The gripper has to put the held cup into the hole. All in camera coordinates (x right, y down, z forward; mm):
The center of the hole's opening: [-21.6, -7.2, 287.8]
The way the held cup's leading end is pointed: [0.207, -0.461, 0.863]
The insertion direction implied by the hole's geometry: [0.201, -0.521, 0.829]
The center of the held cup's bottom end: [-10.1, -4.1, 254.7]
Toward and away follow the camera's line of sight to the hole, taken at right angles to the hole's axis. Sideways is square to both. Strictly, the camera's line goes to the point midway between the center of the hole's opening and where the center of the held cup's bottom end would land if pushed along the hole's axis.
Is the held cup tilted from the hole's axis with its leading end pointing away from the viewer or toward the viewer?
away
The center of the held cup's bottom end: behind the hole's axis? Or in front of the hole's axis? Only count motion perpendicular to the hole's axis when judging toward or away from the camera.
in front
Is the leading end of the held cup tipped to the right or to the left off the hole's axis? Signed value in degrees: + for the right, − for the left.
2
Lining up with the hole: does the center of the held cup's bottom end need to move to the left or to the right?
left
